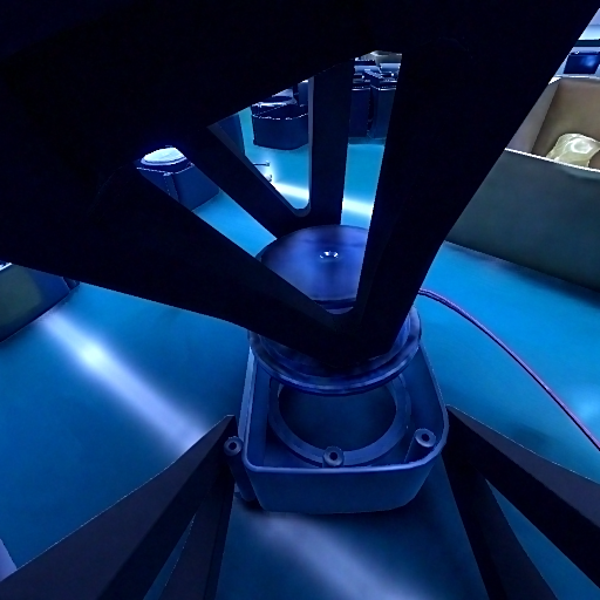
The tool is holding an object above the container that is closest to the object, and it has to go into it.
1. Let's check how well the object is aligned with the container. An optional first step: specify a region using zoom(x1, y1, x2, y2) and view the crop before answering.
zoom(150, 170, 520, 540)
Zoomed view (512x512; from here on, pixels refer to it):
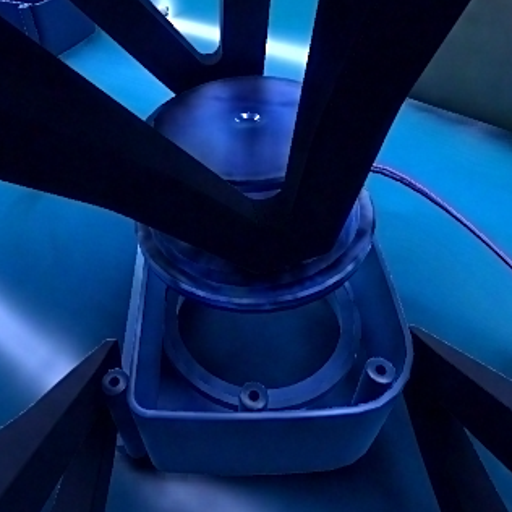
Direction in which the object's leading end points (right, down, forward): [0.09, 0.77, 0.63]
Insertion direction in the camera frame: [0.05, 0.76, 0.65]
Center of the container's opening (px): (262, 253)
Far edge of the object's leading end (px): (255, 150)
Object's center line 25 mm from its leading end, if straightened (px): (253, 125)

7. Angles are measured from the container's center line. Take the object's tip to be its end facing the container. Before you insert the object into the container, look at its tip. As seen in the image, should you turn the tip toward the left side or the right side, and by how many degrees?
The left side, 3 degrees

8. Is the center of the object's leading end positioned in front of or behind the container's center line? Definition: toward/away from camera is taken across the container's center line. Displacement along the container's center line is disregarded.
In front

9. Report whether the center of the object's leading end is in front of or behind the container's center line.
In front

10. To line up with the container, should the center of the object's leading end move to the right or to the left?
Right

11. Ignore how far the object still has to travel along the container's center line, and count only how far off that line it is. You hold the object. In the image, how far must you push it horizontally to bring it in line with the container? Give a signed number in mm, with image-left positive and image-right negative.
-2.7 mm
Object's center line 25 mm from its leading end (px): (248, 124)
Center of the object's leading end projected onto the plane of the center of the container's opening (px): (251, 257)
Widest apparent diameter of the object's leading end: 231 px
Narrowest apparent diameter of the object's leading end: 163 px
